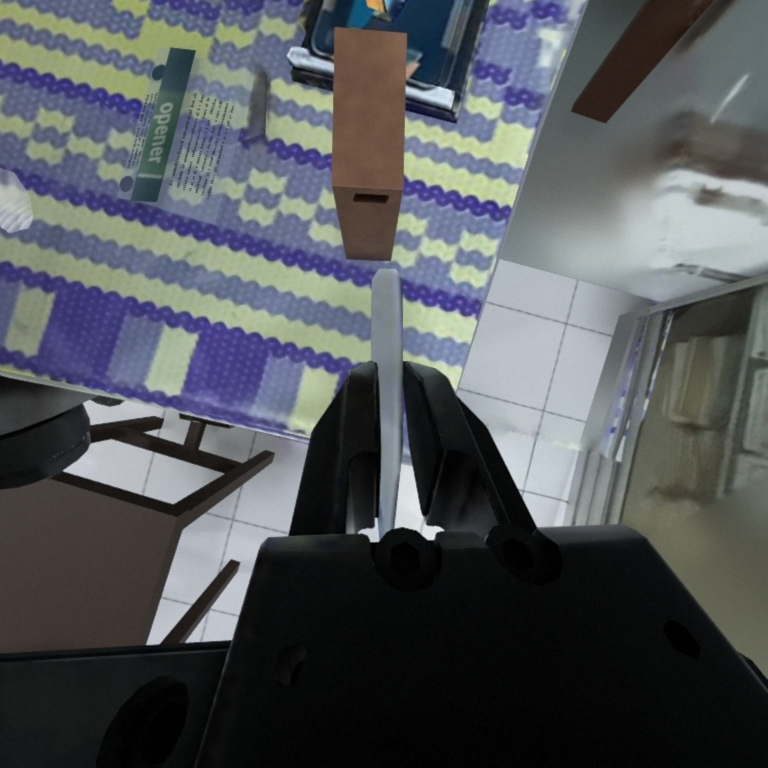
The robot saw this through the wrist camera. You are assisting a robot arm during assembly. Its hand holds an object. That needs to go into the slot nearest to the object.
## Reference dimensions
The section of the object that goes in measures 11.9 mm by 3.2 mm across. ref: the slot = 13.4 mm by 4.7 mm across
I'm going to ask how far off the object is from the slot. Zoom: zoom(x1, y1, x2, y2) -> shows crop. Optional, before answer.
zoom(270, 120, 550, 400)
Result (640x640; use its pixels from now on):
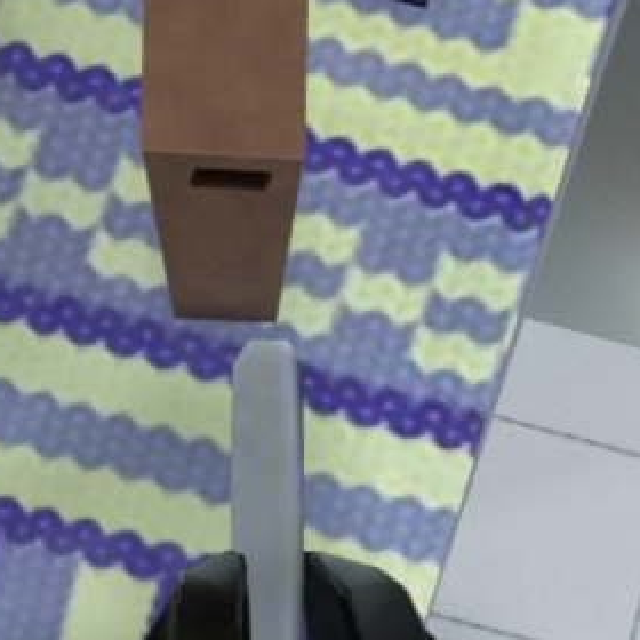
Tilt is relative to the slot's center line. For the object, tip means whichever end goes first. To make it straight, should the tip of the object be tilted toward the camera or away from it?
The tip should be tilted 9° away from the camera.
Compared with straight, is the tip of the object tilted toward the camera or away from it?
The tip is tilted 9° toward the camera.
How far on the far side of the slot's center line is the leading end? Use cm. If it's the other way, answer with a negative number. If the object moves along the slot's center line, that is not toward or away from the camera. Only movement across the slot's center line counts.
-0.69
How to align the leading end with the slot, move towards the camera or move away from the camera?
Away
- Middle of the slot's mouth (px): (230, 179)
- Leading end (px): (267, 341)
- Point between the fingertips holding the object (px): (272, 562)
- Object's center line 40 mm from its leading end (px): (266, 598)
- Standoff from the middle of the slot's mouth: 2.91 cm
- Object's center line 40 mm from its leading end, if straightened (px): (262, 602)
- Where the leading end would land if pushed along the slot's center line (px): (271, 150)
